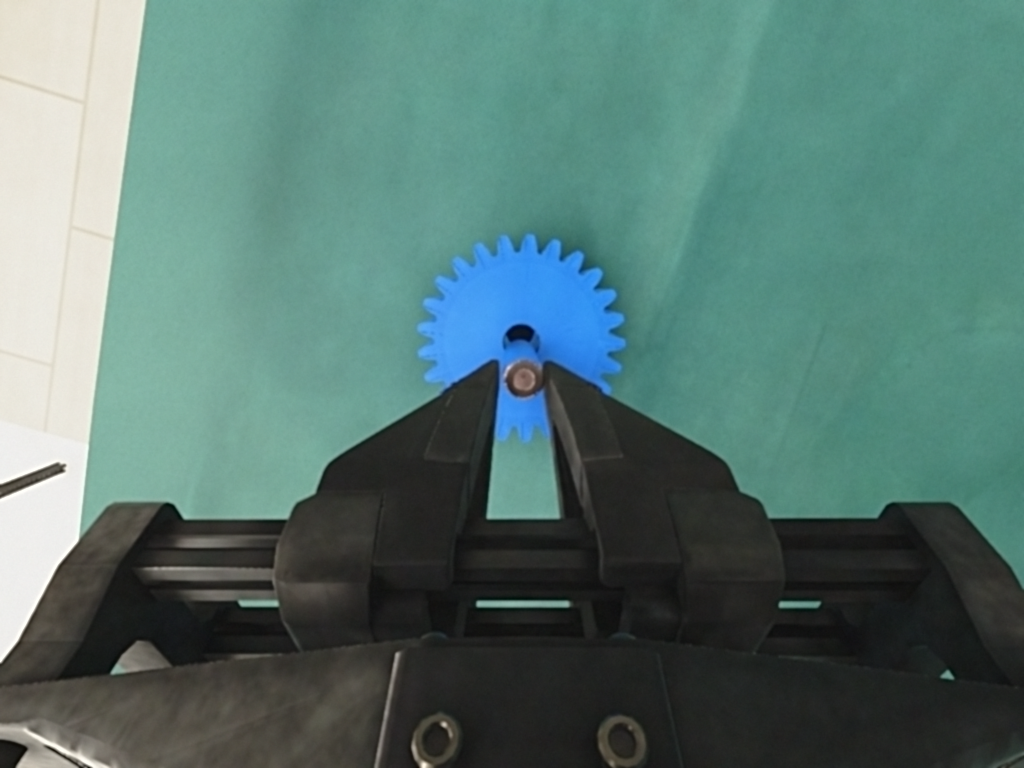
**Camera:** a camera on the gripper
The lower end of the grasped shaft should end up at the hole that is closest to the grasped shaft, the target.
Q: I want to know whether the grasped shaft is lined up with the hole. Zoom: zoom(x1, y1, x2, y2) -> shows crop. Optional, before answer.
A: zoom(460, 310, 570, 420)
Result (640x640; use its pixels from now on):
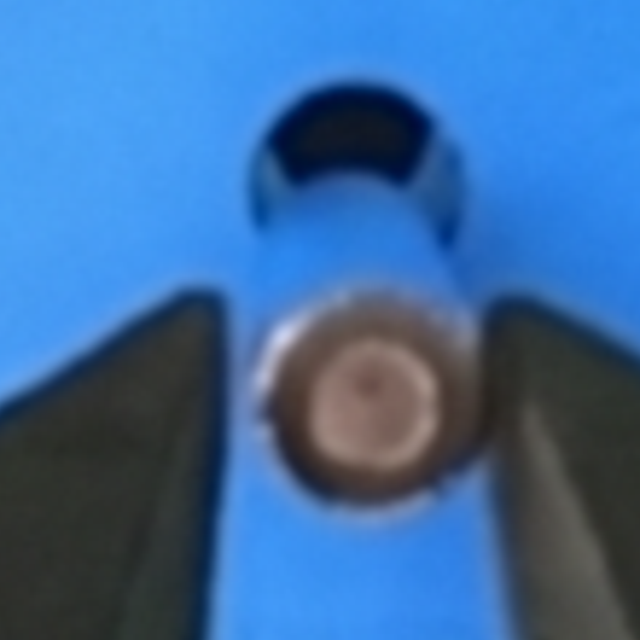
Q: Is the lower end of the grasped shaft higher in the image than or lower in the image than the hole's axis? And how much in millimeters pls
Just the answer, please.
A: Lower, 4.7 mm
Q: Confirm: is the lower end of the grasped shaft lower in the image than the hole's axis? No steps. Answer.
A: Yes
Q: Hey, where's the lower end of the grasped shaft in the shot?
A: (346, 262)
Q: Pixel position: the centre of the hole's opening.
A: (357, 187)
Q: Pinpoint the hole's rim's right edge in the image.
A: (459, 187)
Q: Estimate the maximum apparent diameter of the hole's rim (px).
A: 203 px
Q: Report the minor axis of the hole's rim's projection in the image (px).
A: 200 px
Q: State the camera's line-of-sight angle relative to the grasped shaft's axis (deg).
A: 8°
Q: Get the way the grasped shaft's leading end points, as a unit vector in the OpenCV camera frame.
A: [-0.01, -0.20, 0.98]
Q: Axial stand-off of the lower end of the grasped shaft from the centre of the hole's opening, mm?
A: Can't tell exactly when looking along the axis: roughly 0 to 18 mm. A look from the side would settle it.
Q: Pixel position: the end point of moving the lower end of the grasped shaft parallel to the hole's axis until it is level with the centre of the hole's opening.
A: (346, 258)
